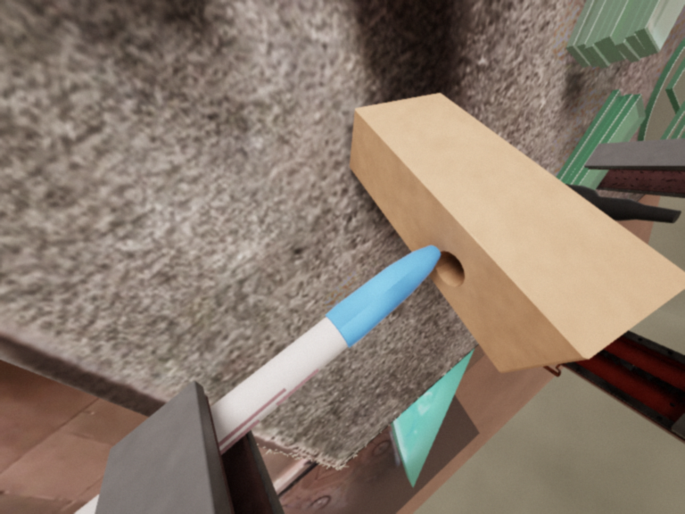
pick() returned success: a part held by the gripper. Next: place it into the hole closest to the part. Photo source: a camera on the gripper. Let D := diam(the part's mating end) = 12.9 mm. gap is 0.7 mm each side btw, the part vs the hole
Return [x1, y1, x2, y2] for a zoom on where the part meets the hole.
[310, 160, 510, 360]
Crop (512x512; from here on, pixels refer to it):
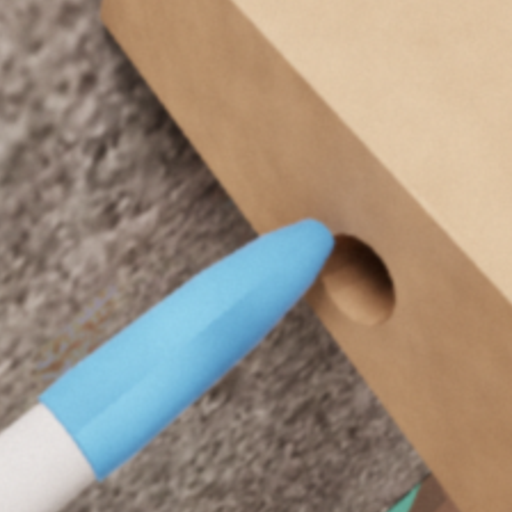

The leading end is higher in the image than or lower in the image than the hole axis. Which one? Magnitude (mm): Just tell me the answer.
8 mm higher

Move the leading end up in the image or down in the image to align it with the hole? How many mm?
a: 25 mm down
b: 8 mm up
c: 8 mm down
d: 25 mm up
c

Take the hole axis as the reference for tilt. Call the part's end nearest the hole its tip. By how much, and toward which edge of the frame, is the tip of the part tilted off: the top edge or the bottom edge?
14.2° toward the top edge

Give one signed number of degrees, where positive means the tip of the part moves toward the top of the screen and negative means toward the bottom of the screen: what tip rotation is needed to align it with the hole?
-14.2

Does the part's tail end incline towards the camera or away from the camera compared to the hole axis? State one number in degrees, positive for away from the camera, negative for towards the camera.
-0.1

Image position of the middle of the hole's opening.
[354, 280]

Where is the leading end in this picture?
[322, 231]

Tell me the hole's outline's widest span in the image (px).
101

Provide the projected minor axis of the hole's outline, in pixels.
63

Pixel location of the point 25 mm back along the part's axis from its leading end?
[202, 329]

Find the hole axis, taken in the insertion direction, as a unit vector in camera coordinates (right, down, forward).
[0.90, -0.33, 0.27]

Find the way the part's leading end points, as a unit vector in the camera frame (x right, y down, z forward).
[0.78, -0.55, 0.31]

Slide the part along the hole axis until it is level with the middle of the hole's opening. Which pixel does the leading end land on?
[326, 229]
